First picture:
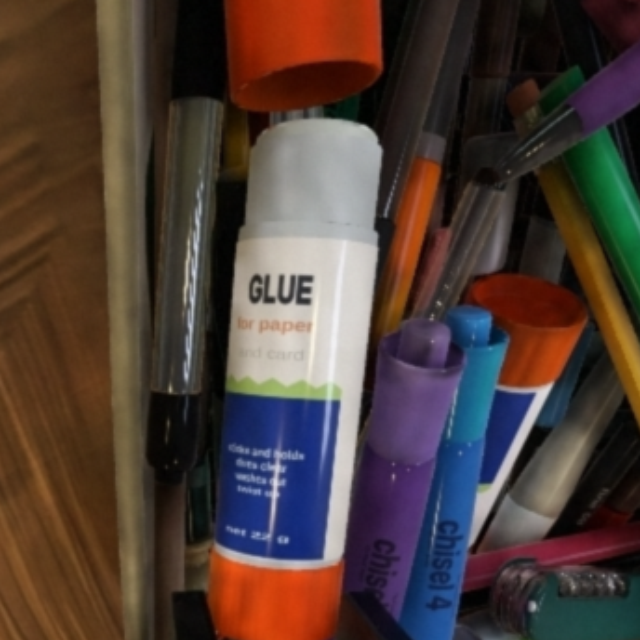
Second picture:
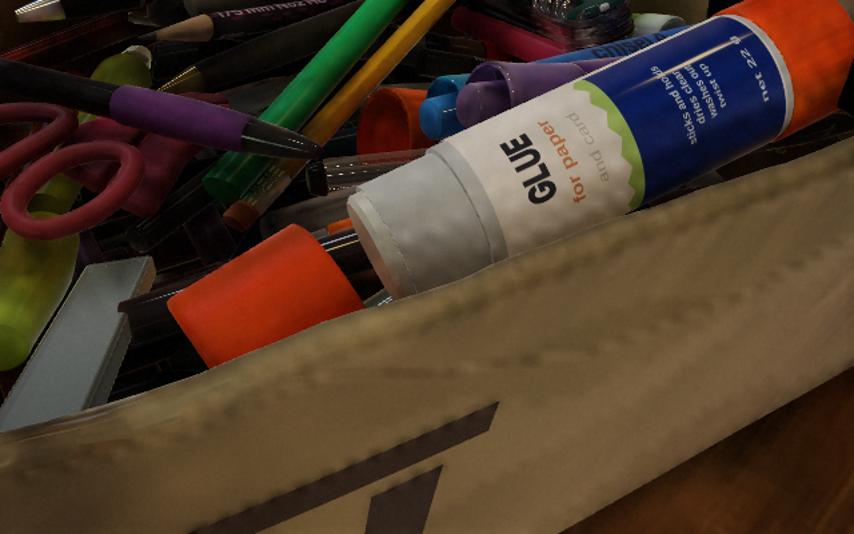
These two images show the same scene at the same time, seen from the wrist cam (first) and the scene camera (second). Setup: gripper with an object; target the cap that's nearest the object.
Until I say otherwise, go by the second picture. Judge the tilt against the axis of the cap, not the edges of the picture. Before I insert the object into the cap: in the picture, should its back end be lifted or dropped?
Lifted
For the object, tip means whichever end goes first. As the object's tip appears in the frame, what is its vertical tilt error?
Tip tilted up
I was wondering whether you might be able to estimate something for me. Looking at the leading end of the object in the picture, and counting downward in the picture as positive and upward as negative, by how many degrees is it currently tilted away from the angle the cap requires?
-7°
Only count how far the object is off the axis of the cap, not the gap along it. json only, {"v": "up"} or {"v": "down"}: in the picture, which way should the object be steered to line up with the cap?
{"v": "down"}
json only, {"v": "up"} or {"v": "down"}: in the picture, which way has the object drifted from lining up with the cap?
{"v": "up"}
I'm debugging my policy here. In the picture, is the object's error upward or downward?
Upward
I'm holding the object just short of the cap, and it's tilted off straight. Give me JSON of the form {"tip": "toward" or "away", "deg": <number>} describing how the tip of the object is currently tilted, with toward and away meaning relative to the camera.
{"tip": "away", "deg": 6}
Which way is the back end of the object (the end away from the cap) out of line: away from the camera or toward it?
Toward it
